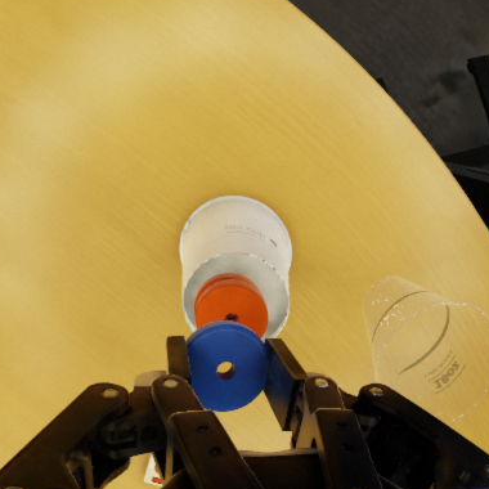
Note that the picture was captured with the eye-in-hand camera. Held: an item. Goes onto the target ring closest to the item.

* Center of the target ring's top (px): (231, 320)
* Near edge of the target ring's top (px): (233, 285)
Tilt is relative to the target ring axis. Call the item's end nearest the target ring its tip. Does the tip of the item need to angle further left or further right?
Further right
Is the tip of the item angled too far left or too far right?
Too far left
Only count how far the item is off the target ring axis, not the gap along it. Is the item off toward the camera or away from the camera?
away from the camera
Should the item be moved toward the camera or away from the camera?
toward the camera
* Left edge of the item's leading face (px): (177, 362)
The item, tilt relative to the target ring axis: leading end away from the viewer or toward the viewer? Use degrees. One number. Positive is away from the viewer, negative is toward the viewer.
11
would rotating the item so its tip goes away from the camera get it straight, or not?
no
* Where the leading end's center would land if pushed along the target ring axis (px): (225, 322)
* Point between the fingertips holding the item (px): (222, 356)
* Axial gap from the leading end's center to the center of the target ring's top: 40 mm
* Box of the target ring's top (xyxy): [195, 285, 268, 352]
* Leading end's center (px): (222, 362)
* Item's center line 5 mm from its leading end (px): (224, 366)
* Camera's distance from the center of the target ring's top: 21.0 cm
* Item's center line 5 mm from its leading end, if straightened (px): (221, 369)
